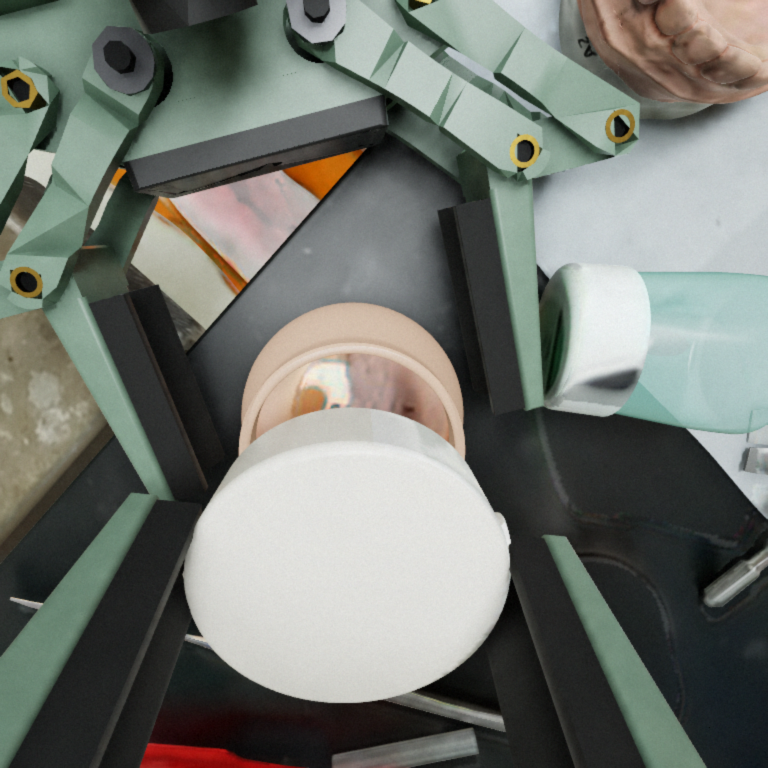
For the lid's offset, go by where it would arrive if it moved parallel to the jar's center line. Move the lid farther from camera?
No
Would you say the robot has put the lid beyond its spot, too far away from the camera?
Yes
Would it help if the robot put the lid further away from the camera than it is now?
No
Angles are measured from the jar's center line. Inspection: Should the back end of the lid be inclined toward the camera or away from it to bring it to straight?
The back end should be inclined 9.4° toward the camera.
